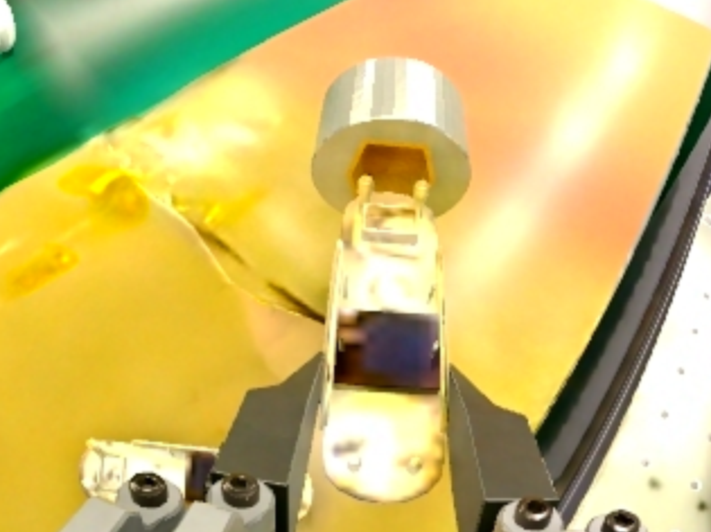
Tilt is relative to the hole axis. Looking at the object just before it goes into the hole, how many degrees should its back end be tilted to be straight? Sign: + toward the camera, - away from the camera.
+1.6°
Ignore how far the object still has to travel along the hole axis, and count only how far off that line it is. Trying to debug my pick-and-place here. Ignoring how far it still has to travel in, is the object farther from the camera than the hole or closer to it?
Closer
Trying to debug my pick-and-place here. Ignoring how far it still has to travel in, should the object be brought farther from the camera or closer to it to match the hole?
Farther
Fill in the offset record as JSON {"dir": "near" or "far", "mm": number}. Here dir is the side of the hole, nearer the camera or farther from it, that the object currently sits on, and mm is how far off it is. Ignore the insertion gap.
{"dir": "near", "mm": 22.0}
